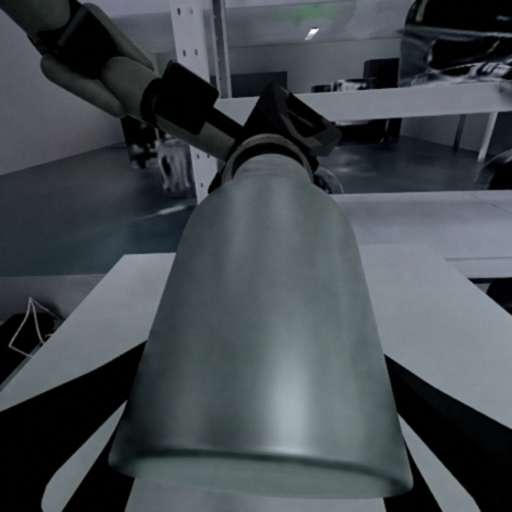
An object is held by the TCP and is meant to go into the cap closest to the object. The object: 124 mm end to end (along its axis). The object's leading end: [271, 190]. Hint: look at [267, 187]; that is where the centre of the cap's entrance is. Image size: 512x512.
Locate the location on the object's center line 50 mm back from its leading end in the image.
[267, 261]

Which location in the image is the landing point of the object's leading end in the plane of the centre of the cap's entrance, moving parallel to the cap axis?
[271, 186]

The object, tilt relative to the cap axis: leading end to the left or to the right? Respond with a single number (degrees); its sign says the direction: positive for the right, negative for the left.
1

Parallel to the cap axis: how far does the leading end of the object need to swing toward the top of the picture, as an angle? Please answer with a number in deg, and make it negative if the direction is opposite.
-20

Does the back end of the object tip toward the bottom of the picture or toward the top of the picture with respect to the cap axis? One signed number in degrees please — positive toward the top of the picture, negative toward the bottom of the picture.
-20

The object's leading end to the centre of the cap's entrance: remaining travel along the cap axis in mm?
Hard to tell when looking along the axis: probably 0 to 14 mm. A side view would settle it.

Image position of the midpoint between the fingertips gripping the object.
[262, 351]

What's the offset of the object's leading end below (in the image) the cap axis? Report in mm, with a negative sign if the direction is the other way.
-0.4

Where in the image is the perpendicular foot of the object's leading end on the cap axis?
[267, 191]

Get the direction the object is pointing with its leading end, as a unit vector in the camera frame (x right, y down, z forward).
[0.06, -0.73, 0.68]
